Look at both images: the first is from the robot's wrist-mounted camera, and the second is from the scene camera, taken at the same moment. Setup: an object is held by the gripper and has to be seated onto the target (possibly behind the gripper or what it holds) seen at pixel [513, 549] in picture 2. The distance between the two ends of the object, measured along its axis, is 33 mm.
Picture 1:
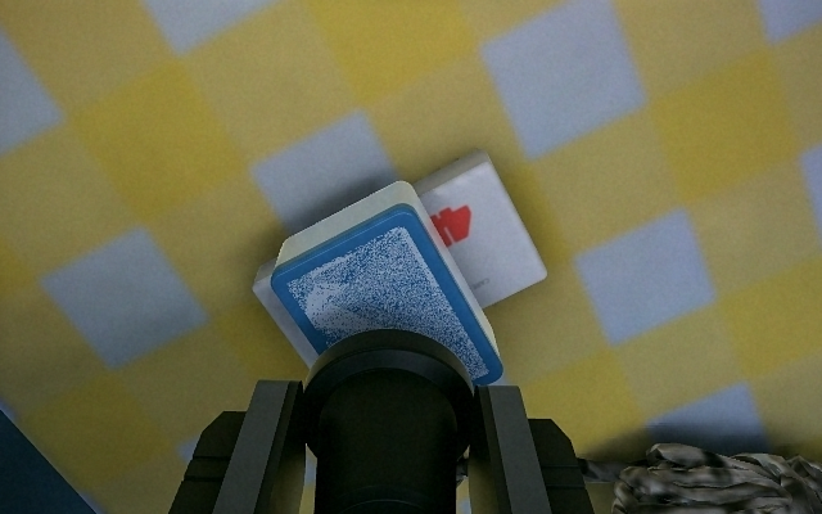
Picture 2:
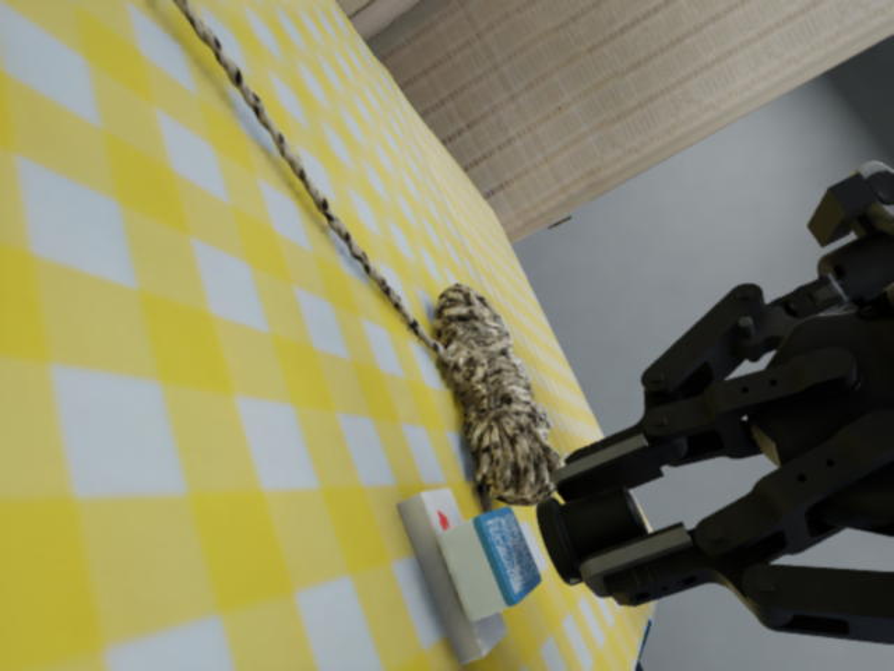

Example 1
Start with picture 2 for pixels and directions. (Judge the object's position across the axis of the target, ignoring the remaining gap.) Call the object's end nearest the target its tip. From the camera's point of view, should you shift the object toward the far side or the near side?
The near side
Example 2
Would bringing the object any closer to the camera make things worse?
No
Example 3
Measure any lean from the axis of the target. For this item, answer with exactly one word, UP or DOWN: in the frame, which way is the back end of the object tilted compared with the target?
DOWN
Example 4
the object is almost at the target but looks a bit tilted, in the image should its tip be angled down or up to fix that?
its tip should be angled down.
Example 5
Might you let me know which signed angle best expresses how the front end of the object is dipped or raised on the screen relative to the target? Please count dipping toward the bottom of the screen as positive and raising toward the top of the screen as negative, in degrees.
-2°
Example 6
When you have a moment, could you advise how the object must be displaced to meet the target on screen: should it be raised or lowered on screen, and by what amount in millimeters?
Raised, 3.4 mm
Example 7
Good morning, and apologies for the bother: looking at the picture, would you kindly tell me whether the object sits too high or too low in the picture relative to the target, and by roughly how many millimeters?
Too low, by 3.4 mm
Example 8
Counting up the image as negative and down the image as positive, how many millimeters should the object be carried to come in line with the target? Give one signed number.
-3.4 mm
